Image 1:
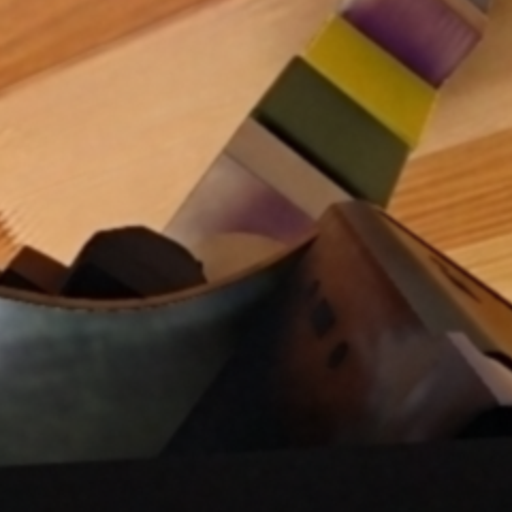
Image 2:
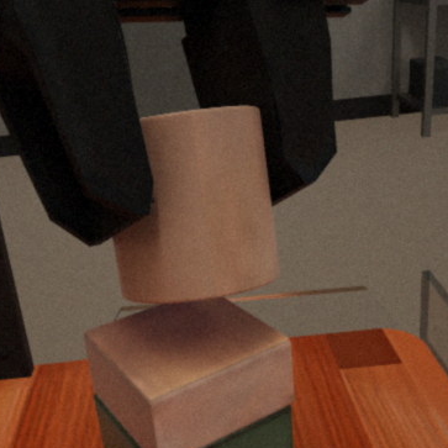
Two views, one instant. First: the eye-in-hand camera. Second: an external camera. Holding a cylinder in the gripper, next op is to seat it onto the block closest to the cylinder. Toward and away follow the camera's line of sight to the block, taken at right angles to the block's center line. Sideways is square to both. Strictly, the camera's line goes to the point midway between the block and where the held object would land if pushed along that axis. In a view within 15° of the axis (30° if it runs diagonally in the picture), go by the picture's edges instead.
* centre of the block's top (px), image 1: (248, 261)
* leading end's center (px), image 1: (241, 313)
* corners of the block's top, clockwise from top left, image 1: (222, 147), (367, 260), (271, 360), (138, 262)
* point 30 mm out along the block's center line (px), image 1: (190, 362)
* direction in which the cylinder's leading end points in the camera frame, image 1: [0.01, -0.47, 0.88]
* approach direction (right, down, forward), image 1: [0.24, -0.58, 0.78]
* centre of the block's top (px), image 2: (182, 334)
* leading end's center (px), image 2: (200, 285)
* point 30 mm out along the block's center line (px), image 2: (164, 182)
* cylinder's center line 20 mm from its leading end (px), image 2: (185, 176)
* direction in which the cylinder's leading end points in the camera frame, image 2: [0.14, 0.98, 0.13]
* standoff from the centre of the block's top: 10 mm
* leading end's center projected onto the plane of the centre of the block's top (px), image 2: (205, 332)
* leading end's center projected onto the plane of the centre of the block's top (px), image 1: (258, 282)
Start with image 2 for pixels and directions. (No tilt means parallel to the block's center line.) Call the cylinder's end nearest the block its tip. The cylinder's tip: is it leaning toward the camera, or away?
toward
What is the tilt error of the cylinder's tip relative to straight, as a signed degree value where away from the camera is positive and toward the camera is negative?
-16°
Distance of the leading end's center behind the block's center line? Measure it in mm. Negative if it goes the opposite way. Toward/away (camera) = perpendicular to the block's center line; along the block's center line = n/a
0
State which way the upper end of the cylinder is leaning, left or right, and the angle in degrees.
Left, 2 degrees
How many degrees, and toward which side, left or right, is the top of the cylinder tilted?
2 degrees, left
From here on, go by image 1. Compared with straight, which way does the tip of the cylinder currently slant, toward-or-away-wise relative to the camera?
Away from the camera
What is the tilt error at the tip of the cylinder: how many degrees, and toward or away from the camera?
14° away from the camera
